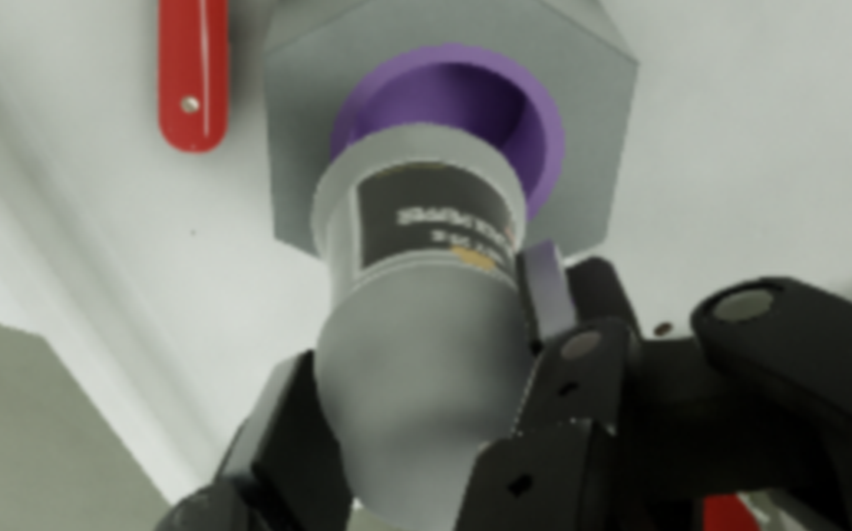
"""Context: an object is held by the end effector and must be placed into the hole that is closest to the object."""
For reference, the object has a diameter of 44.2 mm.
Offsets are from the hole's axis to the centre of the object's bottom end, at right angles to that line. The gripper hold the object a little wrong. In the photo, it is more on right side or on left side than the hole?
Left side
